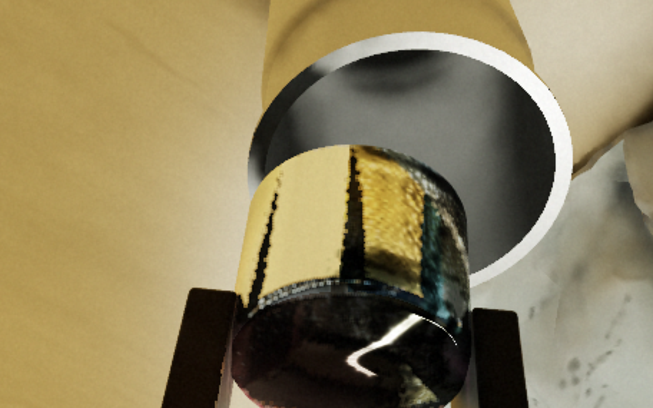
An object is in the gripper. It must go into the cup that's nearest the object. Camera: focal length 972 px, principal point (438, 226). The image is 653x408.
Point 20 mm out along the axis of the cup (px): (422, 249)
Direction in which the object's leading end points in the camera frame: [-0.01, -0.72, 0.69]

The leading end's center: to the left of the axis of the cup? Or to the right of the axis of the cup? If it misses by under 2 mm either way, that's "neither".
Left

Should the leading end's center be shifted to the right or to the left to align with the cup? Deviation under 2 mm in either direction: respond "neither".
Right

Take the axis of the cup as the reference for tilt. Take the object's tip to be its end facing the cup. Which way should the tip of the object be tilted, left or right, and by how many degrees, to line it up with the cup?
Left, 6 degrees
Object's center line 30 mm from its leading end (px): (349, 368)
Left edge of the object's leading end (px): (250, 228)
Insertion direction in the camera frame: [-0.10, -0.61, 0.78]
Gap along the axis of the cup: 8.8 mm
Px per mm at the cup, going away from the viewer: 4.6

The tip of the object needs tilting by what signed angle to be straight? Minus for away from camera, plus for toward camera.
-8°

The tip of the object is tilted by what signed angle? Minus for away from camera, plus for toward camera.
+8°
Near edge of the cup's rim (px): (401, 48)
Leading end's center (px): (358, 224)
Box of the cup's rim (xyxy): [266, 47, 555, 286]

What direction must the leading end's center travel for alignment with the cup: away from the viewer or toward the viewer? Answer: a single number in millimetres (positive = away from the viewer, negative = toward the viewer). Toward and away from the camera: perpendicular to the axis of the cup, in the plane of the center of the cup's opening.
-2.3

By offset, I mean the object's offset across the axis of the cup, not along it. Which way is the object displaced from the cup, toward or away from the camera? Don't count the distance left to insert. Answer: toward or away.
away
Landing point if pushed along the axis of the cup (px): (356, 194)
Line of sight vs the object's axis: 46°
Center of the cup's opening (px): (412, 178)
